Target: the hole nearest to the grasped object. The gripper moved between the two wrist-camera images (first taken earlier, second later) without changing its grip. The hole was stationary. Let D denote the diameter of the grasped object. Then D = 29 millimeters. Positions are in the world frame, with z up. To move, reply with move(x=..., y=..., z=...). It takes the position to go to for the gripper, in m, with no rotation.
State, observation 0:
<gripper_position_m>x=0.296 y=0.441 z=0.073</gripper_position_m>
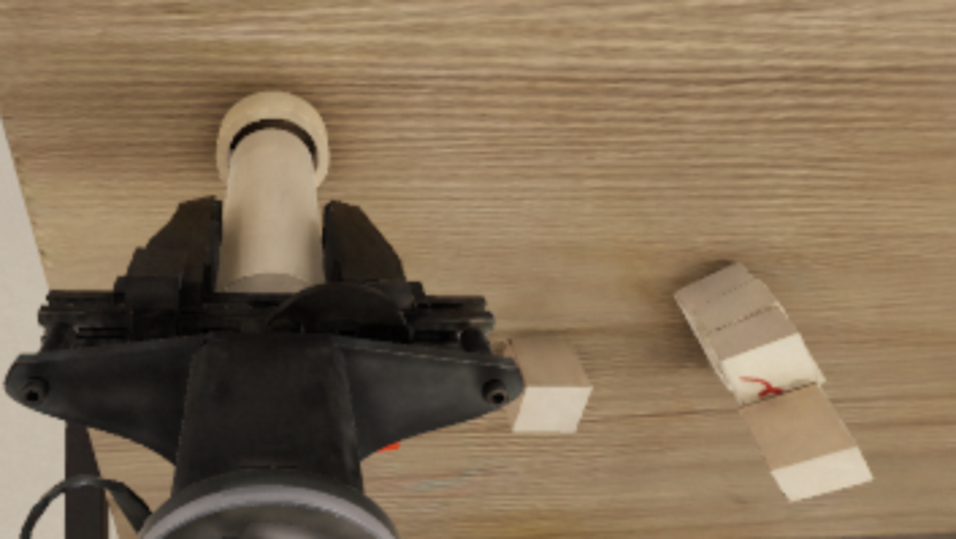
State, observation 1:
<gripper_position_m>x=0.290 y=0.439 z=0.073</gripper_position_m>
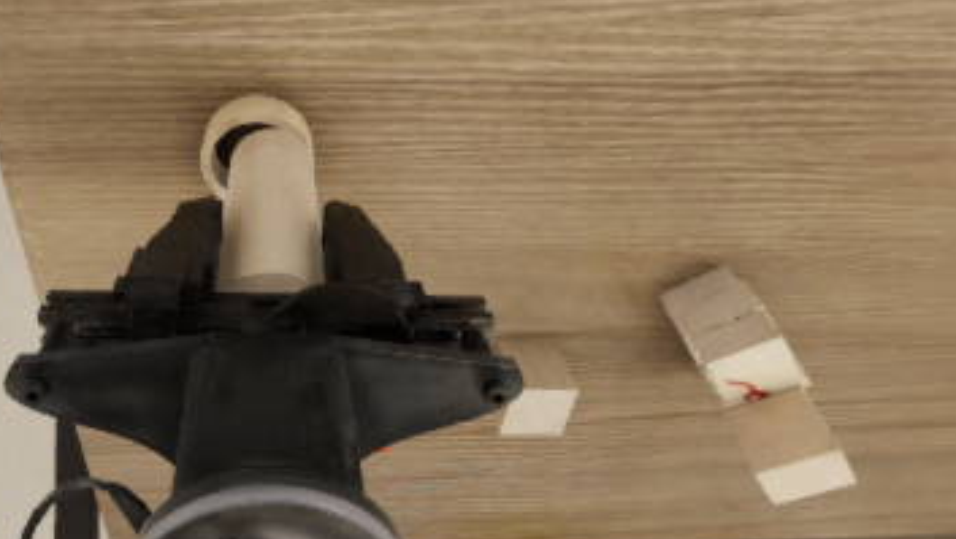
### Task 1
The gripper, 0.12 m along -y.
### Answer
move(x=0.290, y=0.319, z=0.073)
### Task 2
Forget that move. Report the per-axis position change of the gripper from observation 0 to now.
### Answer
x=-0.006 y=-0.002 z=0.000
